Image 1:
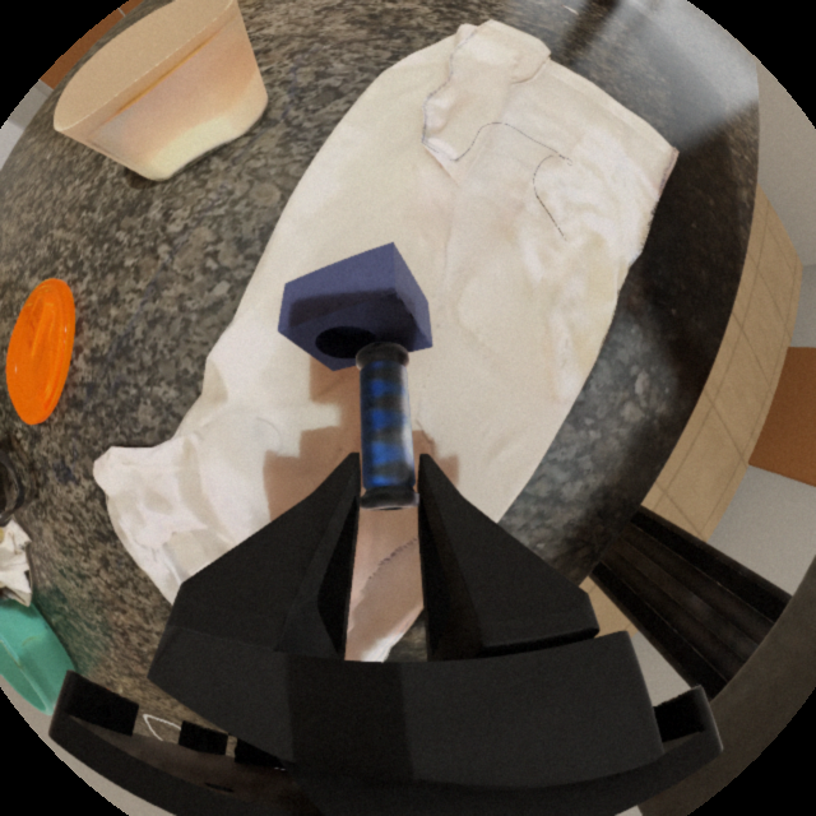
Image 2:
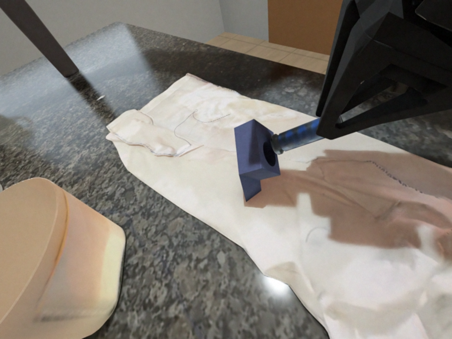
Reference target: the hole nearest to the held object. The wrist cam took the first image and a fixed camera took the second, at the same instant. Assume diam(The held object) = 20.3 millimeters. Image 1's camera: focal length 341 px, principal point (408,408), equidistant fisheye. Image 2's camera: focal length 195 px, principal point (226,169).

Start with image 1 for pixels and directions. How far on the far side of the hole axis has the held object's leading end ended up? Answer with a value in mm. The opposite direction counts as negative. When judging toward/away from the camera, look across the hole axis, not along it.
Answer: 3.6
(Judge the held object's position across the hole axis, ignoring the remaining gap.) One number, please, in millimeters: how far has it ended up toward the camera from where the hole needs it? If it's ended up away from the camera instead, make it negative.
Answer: -3.6 mm
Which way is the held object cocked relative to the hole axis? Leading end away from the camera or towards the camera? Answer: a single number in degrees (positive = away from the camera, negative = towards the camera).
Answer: 1
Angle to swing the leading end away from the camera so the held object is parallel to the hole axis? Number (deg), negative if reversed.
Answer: -1
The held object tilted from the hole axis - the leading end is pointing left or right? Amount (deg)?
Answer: 1 degree left
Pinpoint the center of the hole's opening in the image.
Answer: (346,343)
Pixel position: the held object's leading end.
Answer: (382,354)
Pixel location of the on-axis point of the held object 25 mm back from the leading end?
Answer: (385,415)
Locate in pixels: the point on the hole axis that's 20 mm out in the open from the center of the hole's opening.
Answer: (345,392)
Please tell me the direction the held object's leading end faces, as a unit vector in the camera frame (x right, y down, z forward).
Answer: [-0.07, -0.93, 0.35]
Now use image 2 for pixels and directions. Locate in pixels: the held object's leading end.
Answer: (275,145)
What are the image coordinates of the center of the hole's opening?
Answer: (269,153)
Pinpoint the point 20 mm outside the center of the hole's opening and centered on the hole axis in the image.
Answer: (290,147)
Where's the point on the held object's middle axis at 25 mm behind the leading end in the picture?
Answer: (300,135)
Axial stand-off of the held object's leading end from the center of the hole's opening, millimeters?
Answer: 2.8 mm
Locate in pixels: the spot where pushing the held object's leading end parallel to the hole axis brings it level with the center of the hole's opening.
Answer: (272,146)
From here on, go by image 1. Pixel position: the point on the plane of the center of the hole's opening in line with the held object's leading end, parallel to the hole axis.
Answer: (382,348)
